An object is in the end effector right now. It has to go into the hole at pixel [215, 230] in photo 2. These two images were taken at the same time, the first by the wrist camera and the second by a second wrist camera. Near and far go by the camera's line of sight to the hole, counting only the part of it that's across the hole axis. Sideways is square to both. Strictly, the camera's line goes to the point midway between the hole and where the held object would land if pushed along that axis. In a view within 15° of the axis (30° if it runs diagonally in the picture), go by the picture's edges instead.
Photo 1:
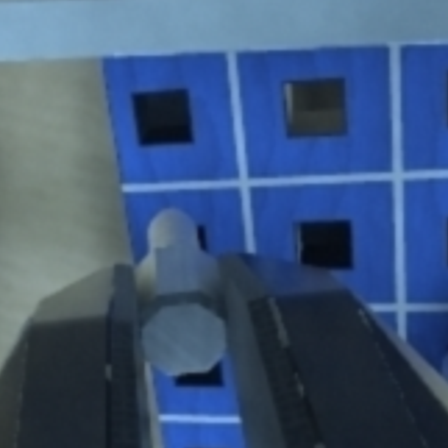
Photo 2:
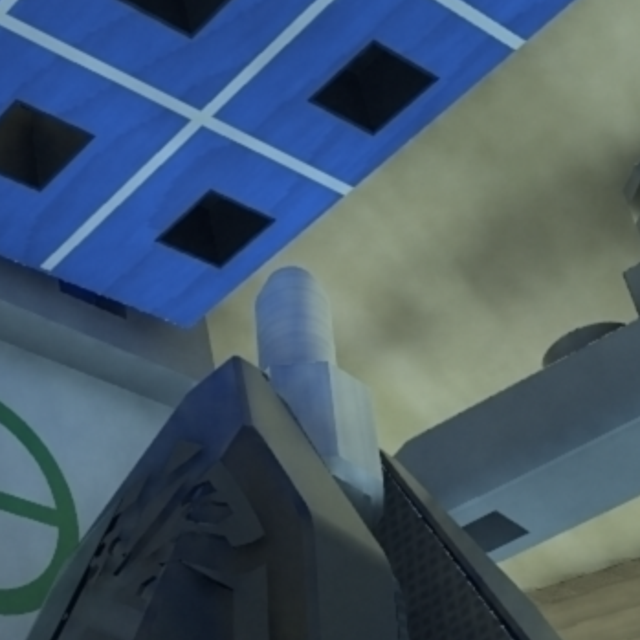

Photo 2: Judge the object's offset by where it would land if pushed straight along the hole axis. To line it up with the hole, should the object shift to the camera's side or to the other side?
the other side

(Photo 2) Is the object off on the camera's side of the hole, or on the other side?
the camera's side

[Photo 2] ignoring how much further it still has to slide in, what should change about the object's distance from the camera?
make it farther

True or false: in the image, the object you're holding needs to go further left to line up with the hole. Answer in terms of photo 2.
True

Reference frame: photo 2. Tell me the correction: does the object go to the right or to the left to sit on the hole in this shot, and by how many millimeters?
To the left, 5.7 millimeters

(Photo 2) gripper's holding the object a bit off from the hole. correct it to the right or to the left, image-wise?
to the left

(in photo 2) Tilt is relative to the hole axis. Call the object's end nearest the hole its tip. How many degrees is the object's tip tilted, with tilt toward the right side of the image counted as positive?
5°

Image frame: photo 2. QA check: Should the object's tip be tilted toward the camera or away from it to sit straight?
The tip should be tilted 12° toward the camera.

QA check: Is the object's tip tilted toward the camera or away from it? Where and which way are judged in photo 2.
The tip is tilted 12° away from the camera.
